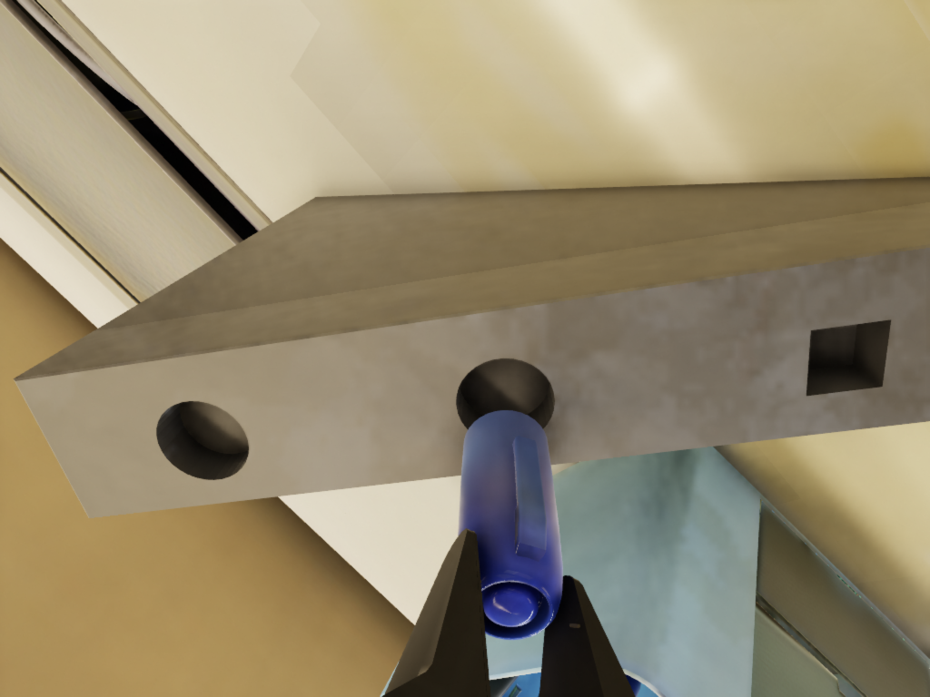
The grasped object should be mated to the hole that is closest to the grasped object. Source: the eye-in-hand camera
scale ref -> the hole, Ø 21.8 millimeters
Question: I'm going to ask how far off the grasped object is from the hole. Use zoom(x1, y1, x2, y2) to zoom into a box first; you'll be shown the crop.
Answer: zoom(340, 347, 690, 697)
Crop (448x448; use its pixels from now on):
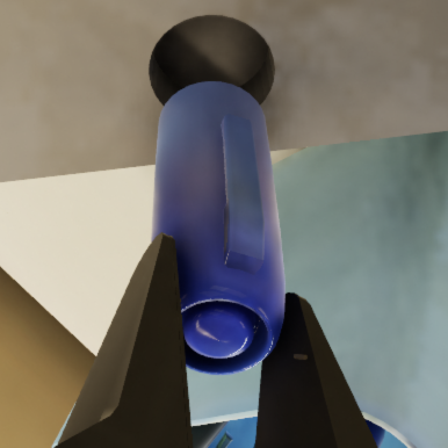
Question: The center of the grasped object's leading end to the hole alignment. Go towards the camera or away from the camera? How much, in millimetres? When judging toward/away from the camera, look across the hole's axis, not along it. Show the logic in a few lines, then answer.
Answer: Leading end at (211, 125), hole at (211, 72)
Gap along the axis ≈ 5.6 mm
Pushed straight in, it lands at (211, 107)
Its miss has a component of 35.6 px away from the camera
Scale that way ≈ 4.94 px/mm
Offset = 35.6 / 4.94 = 7.2 mm
Final answer: 7.2 mm towards
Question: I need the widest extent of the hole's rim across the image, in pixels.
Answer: 126
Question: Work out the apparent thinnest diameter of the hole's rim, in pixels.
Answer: 110
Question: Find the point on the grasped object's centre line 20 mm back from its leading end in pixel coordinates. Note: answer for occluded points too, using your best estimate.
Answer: (214, 202)
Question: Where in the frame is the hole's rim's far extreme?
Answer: (213, 125)
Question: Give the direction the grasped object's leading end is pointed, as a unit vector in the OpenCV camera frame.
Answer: [0.04, -0.41, 0.91]
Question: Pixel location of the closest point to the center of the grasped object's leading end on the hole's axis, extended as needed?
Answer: (212, 88)
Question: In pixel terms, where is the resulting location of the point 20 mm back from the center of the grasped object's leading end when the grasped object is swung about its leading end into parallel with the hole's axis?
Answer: (214, 202)
